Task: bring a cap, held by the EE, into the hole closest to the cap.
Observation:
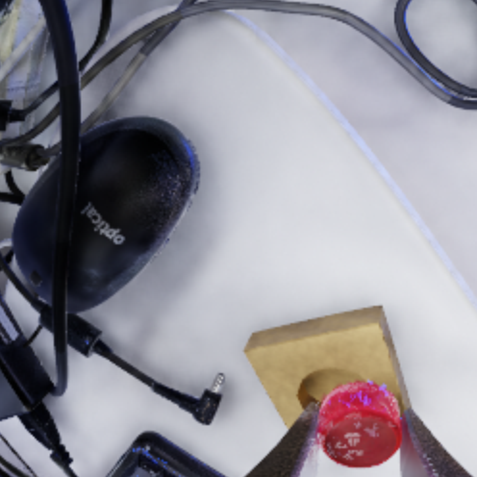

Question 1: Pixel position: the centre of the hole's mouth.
(335, 398)
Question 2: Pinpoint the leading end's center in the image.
(358, 409)
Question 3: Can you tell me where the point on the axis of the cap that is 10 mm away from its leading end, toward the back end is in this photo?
(358, 426)
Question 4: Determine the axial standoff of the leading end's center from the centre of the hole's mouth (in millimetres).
17.5
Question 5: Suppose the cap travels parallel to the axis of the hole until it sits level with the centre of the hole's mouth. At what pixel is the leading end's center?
(362, 381)
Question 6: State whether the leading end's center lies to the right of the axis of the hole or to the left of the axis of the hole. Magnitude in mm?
10.2 mm right
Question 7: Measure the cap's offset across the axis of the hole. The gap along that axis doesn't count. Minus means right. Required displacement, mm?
10.2 mm
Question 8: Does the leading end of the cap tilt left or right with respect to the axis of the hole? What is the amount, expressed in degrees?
7° left
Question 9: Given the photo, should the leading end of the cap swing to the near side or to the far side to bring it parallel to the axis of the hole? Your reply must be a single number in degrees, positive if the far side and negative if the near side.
-5
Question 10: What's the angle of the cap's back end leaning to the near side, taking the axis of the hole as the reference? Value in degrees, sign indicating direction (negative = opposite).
5
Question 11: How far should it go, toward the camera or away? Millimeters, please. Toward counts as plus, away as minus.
-13.1 mm
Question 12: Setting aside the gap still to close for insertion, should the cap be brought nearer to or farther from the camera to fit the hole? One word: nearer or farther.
farther
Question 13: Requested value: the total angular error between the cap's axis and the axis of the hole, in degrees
8
